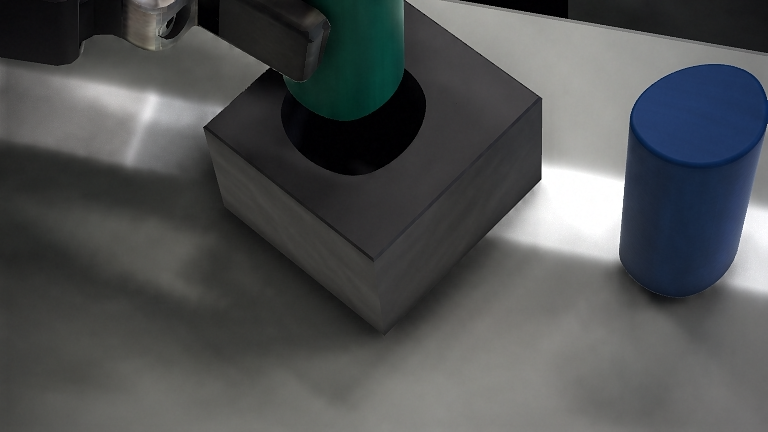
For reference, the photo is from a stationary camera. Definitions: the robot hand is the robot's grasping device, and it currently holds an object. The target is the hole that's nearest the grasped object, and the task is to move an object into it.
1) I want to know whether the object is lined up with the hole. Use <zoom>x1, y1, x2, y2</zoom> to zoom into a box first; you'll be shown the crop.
<zoom>180, 0, 440, 260</zoom>
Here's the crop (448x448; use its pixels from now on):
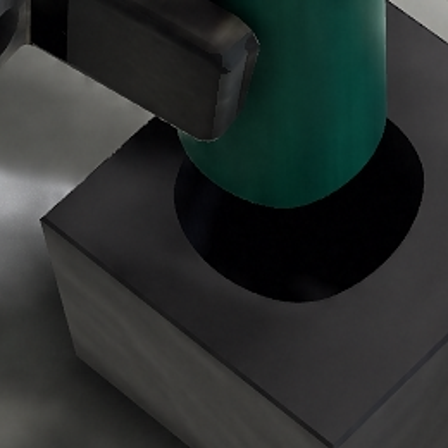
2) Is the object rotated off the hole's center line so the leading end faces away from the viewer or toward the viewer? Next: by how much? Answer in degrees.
toward, 3 degrees
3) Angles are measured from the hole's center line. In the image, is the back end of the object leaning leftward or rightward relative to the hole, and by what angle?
Rightward, 3°
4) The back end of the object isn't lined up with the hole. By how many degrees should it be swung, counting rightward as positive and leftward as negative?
-3°
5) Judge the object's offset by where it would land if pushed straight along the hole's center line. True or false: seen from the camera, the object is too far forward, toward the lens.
False
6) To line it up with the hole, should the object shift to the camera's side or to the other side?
the camera's side
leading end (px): (281, 125)
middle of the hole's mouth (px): (299, 194)
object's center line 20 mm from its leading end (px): (276, 29)
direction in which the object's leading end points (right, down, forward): [0.02, 0.55, 0.83]
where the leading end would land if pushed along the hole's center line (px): (285, 150)
